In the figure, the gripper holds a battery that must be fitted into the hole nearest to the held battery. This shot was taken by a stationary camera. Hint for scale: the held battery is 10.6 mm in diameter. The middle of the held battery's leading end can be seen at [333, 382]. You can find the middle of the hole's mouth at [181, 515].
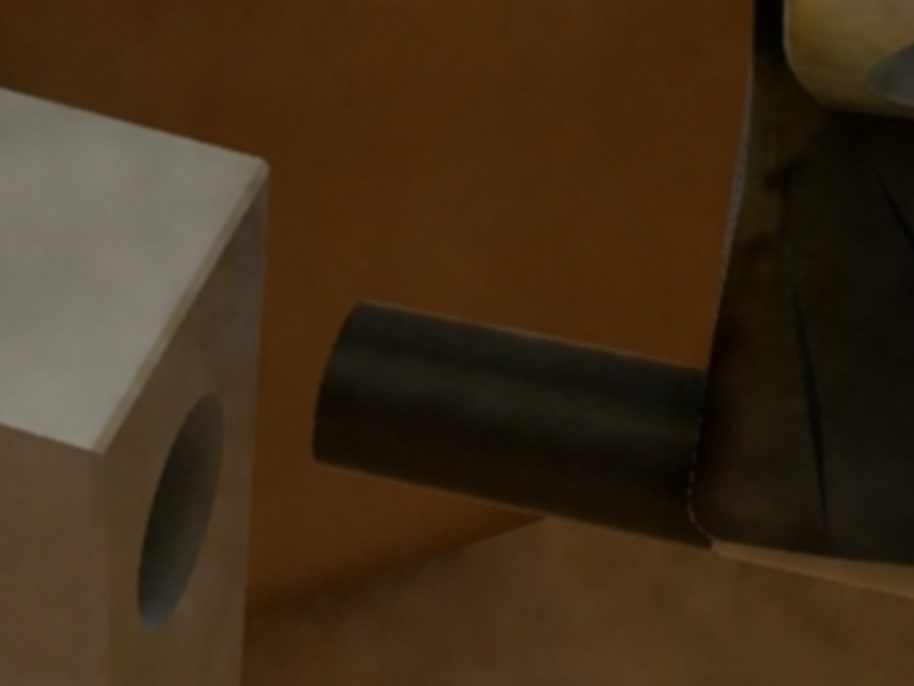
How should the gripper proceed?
Swing the battery's back end 3 deg toward the bottom of the picture and 3 deg to the far side, pivoting on its leading end. Move the battery 10 mm toward the bottom of the picture and 3 mm to the near side. Then guide it straight in.
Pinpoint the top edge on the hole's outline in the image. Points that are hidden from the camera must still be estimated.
[213, 392]
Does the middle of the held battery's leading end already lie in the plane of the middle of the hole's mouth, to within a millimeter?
no
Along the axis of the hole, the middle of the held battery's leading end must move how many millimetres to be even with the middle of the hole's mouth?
7 mm
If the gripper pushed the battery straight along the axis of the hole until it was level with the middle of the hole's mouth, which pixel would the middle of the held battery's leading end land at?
[234, 354]
